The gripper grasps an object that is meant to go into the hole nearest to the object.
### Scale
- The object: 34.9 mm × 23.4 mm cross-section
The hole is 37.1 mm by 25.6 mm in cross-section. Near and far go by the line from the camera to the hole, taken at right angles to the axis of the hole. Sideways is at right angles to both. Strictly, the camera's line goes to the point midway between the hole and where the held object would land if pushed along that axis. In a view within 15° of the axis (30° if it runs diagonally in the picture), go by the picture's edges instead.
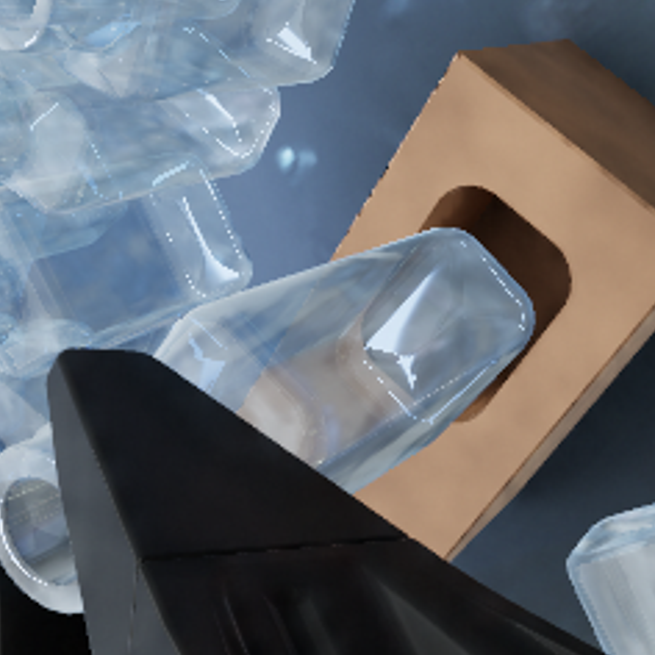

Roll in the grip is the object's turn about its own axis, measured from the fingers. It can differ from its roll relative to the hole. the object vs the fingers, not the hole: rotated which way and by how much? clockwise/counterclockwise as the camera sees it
clockwise, 4°
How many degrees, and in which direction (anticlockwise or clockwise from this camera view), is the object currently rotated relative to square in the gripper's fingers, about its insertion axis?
4°, clockwise
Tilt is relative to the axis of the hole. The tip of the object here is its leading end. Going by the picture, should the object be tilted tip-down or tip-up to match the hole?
tip-up
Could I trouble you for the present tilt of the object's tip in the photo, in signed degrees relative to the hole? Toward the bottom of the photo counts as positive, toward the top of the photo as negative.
+2°
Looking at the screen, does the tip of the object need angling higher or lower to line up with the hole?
Higher
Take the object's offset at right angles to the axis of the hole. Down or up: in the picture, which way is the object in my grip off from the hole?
down
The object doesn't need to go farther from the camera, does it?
No, it doesn't.
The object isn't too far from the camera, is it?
Yes, it is.
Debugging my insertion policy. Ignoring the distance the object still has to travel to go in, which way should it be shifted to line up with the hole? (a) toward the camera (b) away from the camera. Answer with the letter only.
a
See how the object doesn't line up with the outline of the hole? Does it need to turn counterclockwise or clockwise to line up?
counterclockwise
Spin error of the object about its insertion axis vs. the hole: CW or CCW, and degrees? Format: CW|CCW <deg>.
CW 6
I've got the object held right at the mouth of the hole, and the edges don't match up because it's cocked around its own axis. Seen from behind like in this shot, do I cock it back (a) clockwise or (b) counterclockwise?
b
